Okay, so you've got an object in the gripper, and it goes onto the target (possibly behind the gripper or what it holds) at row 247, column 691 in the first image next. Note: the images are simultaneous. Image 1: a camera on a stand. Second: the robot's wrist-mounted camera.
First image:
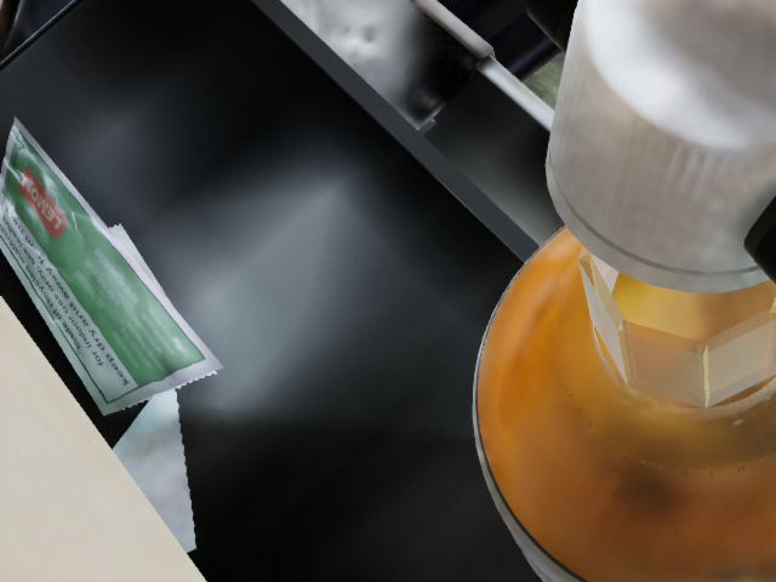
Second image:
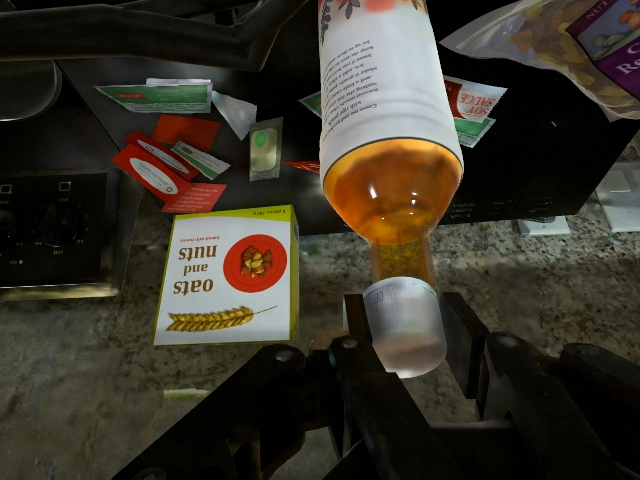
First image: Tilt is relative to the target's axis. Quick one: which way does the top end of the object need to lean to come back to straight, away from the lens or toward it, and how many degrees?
Toward the lens, 14°
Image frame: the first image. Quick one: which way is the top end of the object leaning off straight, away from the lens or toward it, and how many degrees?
Away from the lens, 14°
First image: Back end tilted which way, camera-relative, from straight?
Away from the camera.
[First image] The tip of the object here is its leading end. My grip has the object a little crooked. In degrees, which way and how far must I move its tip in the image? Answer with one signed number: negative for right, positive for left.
-13°
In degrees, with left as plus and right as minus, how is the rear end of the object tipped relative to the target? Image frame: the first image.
-13°
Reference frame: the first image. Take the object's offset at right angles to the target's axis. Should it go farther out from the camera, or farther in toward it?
Farther in toward the camera, 5 mm.
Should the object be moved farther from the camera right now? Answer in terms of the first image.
No
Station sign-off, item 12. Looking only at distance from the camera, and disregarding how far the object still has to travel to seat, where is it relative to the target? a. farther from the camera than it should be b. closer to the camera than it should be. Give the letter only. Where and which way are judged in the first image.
a
